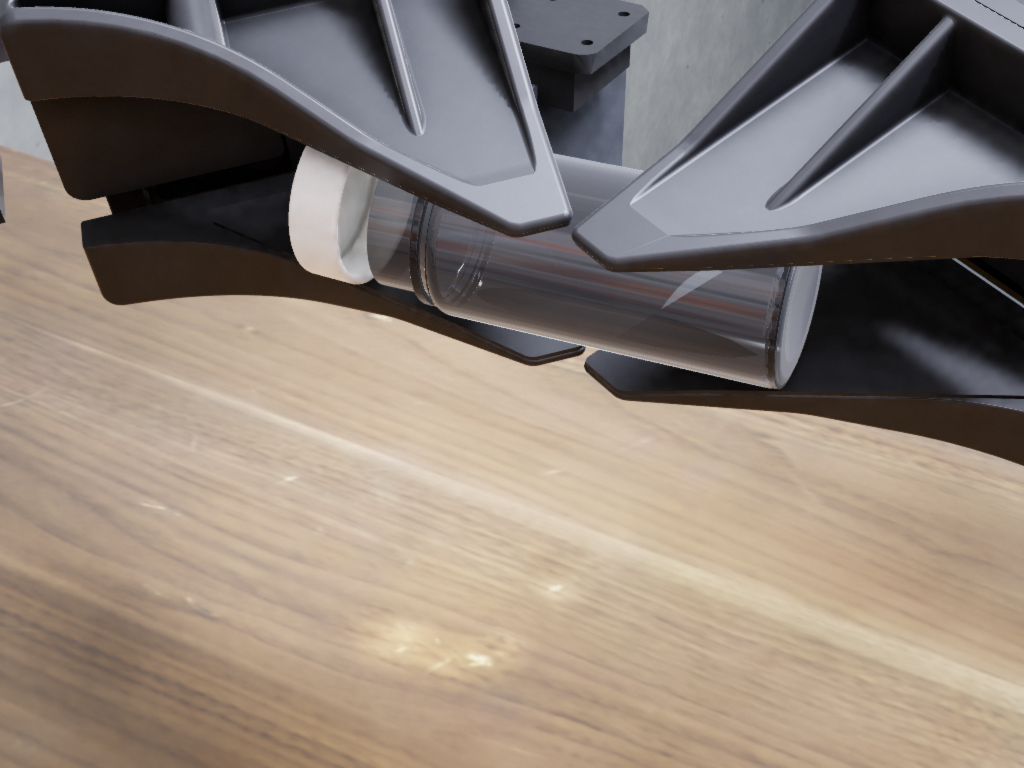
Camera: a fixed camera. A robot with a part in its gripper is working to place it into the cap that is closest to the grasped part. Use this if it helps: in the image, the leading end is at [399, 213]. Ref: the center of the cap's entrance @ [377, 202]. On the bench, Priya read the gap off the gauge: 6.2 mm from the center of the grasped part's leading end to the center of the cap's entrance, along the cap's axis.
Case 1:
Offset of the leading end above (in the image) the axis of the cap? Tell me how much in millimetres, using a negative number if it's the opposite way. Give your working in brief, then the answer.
Leading end at [399, 213], cap at [377, 202]
Gap along the axis ≈ 6.2 mm
Pushed straight in, it lands at [372, 206]
Its miss has a component of 5.7 px down in the image
Scale that way ≈ 4.83 px/mm
Offset = 5.7 / 4.83 = 1.2 mm
Answer: -1.2
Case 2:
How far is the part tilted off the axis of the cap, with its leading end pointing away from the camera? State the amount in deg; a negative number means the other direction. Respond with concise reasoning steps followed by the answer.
Leading end at [399, 213]
50 mm back along its center line: [628, 262]
If it were straight, that would be at [623, 270]
The difference has a component of 2.9 px away from the camera
At about 1.51 px/mm, that's 2.9 / 1.51 = 1.9 mm
Its rear end leans asin(1.9 / 50) = 2° that way, so its leading end points toward the camera
Answer: -2
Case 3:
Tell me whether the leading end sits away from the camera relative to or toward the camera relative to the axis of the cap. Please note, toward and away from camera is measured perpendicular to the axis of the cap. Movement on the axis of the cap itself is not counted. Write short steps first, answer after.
Leading end at [399, 213], cap at [377, 202]
Gap along the axis ≈ 6.2 mm
Pushed straight in, it lands at [372, 206]
Its miss has a component of 3.2 px toward the camera
Scale that way ≈ 2.09 px/mm
Offset = 3.2 / 2.09 = 1.5 mm
Answer: toward
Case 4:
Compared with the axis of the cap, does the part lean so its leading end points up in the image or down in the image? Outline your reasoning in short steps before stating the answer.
Leading end at [399, 213]
50 mm back along its center line: [628, 262]
If it were straight, that would be at [623, 270]
The difference has a component of 9.0 px up in the image
At about 5.09 px/mm, that's 9.0 / 5.09 = 1.8 mm
Its rear end leans asin(1.8 / 50) = 2° that way, so its leading end points down in the image
Answer: down
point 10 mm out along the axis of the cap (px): [419, 212]
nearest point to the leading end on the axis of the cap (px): [403, 208]
